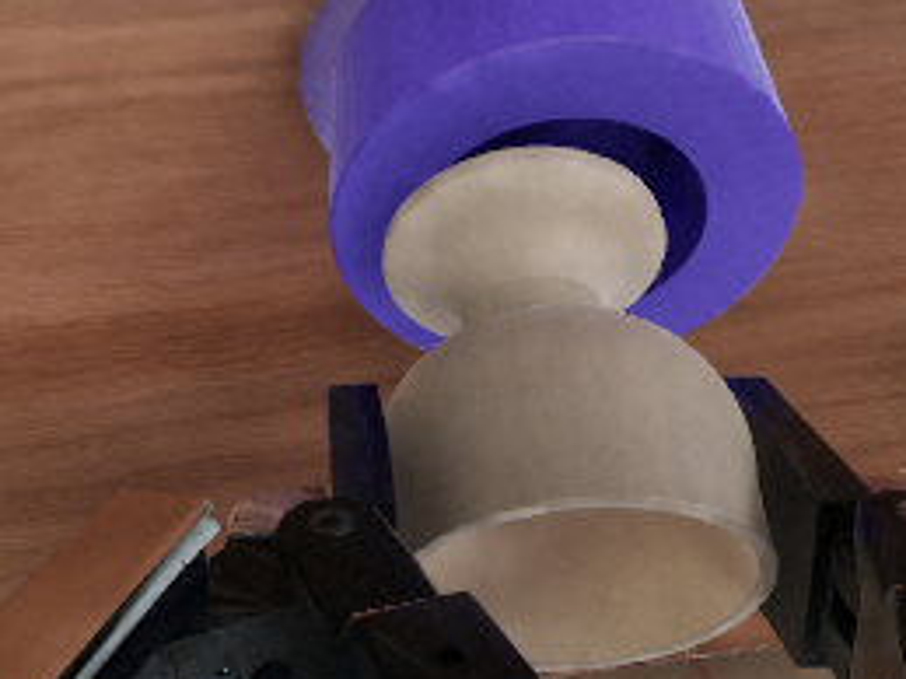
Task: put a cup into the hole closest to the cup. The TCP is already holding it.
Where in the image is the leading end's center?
[519, 241]
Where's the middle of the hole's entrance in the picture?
[559, 229]
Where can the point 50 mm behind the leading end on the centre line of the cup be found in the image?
[567, 540]
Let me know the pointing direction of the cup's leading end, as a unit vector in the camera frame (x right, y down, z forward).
[0.01, -0.77, 0.63]
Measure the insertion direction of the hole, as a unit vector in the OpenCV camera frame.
[0.03, -0.74, 0.67]
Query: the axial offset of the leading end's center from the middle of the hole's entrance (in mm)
4 mm
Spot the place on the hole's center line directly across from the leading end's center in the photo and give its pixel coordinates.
[562, 249]
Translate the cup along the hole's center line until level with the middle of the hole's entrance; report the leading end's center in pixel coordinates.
[516, 222]
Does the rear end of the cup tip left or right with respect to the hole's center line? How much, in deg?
Right, 0.8°
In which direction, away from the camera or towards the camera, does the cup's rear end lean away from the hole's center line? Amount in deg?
Away, 3.1°
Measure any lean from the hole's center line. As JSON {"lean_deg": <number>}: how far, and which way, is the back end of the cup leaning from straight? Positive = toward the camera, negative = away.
{"lean_deg": -3.1}
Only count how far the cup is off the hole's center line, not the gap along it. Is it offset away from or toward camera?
Toward
